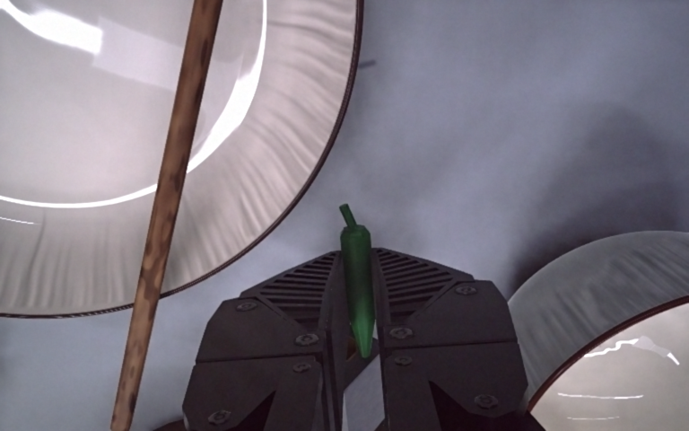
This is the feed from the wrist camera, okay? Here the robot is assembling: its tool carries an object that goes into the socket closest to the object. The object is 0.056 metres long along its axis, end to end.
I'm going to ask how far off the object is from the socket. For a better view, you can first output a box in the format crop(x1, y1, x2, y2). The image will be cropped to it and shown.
crop(300, 230, 450, 380)
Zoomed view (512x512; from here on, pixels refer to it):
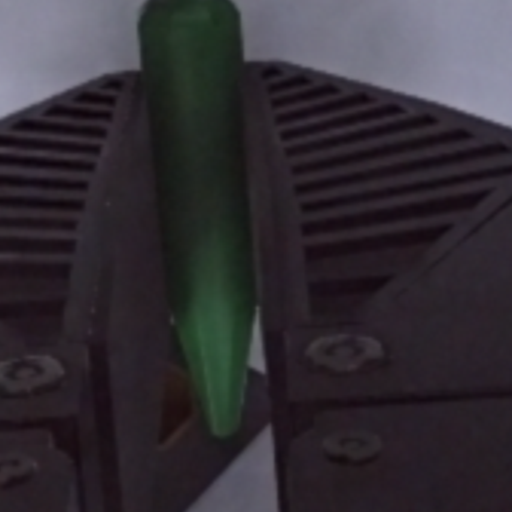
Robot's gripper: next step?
Swing the object's tail end 15.3 degrees towards the camera, pivoting on its leading end. Move the object 9 mm left and 6 mm away from the camera. Then slide it straight in.
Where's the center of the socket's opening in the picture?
(133, 402)
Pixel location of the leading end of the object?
(224, 431)
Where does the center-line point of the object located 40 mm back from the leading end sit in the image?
(192, 70)
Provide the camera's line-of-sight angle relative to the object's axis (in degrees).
58.0 degrees
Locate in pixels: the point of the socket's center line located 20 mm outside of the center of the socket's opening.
(117, 261)
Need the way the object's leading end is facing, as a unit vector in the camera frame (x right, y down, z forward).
[0.09, 0.96, 0.26]
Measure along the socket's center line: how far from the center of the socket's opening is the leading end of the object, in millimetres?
1 mm
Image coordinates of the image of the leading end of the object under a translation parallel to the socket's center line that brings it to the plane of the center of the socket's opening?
(224, 436)
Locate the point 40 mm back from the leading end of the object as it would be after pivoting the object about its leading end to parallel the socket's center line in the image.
(200, 122)
